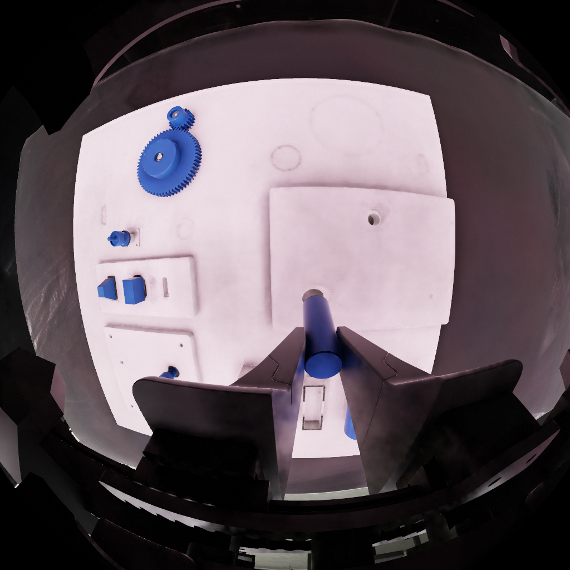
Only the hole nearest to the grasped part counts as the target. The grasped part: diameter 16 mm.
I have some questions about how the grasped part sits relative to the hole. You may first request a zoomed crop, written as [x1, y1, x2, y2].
[230, 270, 360, 400]
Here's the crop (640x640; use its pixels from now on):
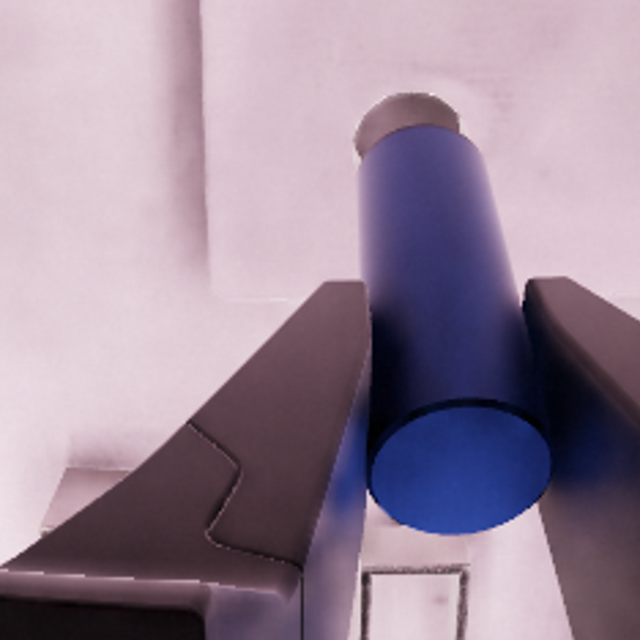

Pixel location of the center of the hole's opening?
(411, 149)

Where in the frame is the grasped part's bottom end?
(422, 181)

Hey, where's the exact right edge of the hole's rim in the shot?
(469, 149)

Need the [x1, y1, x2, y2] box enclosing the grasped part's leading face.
[355, 121, 488, 238]

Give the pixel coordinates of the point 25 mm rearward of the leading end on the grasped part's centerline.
(439, 302)

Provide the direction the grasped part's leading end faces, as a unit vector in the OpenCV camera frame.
[0.05, -0.40, 0.91]

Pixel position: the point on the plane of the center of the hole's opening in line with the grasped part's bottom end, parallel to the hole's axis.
(405, 124)

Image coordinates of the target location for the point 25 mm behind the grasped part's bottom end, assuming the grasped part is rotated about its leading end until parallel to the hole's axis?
(440, 248)

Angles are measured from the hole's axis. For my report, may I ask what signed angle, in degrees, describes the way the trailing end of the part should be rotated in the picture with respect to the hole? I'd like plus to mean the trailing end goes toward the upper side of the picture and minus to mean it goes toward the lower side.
+13.8°

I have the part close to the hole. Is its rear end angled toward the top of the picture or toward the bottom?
Bottom

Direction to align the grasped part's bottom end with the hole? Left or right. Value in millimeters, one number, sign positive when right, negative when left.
0.9

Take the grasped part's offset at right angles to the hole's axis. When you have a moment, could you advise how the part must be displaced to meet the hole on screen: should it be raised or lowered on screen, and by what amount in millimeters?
Lowered, 3.7 mm
